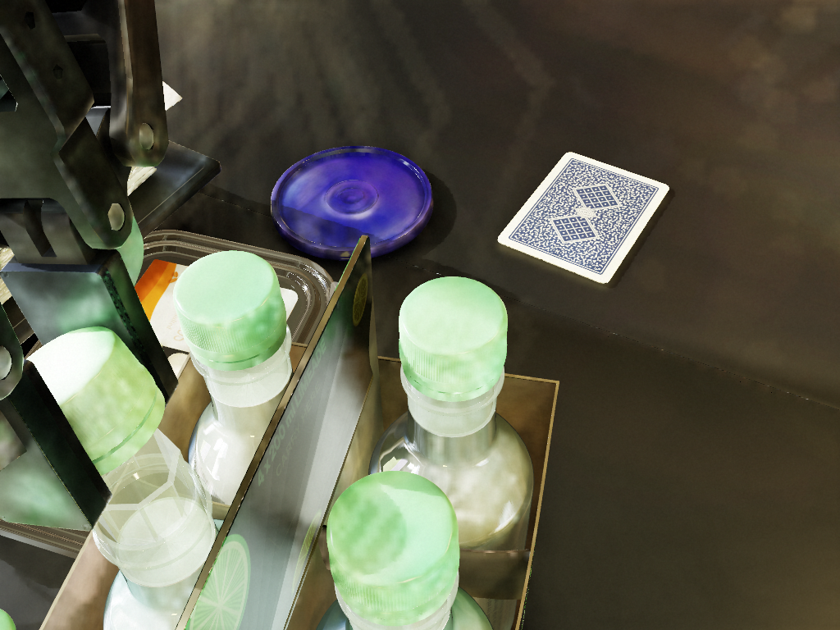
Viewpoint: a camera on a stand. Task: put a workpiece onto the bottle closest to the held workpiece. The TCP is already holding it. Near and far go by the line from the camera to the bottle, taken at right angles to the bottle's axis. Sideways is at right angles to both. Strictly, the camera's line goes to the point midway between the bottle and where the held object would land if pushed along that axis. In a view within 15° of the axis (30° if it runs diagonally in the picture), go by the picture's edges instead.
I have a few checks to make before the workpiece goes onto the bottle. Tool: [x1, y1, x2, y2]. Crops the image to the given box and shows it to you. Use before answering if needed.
[0, 360, 210, 570]
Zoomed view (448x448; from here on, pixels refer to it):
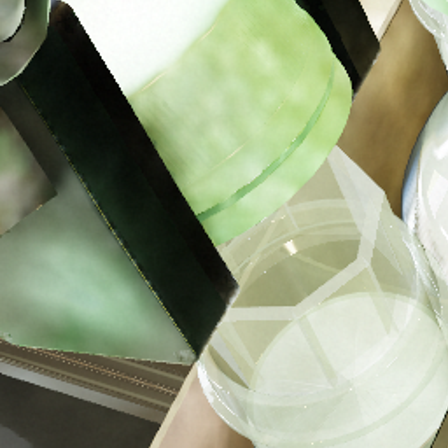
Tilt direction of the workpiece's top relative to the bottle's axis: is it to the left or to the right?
left
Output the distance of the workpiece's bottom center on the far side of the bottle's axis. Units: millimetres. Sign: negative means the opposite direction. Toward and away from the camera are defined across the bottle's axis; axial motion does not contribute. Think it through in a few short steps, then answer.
Bottom at [232, 153], bottle at [277, 230]
Gap along the axis ≈ 10.4 mm
Pushed straight on, it lands at [262, 214]
Its miss has a component of 20.5 px further from the camera
Scale that way ≈ 8.28 px/mm
Offset = 20.5 / 8.28 = 2.5 mm
So: 2.5
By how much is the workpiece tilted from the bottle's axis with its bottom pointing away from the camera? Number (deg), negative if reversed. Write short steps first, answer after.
Bottom at [232, 153]
10 mm back along its center line: [168, 80]
If it were straight, that would be at [199, 89]
The difference has a component of 27.3 px further from the camera
At about 8.41 px/mm, that's 27.3 / 8.41 = 3.2 mm
Its top leans asin(3.2 / 10) = 19° that way, so its bottom points nearer to the camera
So: -19
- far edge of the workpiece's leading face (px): [210, 88]
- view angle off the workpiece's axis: 59 deg
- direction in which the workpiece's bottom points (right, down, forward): [0.36, 0.73, 0.58]
